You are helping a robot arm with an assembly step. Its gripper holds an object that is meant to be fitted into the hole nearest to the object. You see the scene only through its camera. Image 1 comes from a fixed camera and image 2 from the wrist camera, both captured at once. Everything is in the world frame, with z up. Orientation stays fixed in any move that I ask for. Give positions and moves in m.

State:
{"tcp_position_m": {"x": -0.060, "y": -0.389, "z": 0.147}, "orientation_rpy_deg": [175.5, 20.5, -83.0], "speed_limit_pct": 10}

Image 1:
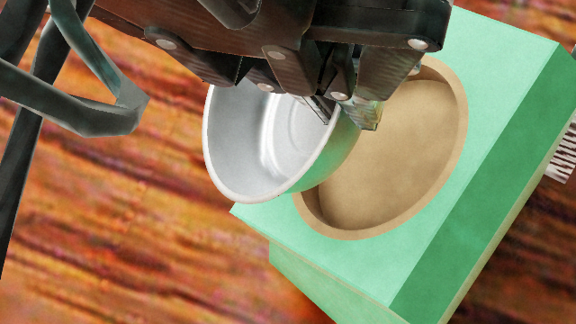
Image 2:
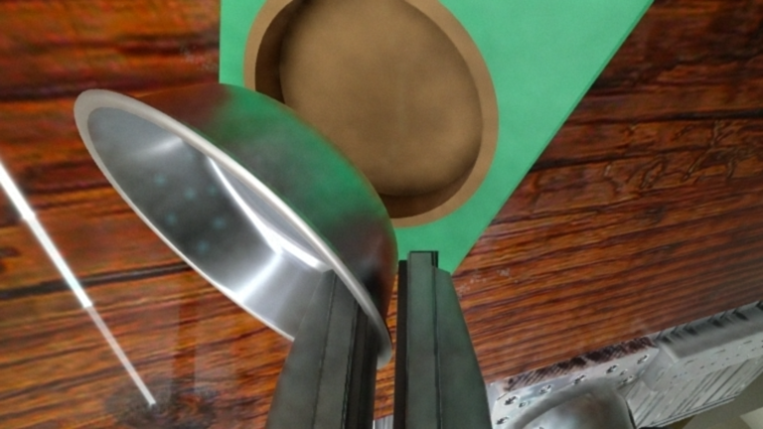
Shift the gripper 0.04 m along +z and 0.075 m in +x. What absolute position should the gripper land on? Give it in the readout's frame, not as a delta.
{"x": 0.015, "y": -0.389, "z": 0.187}
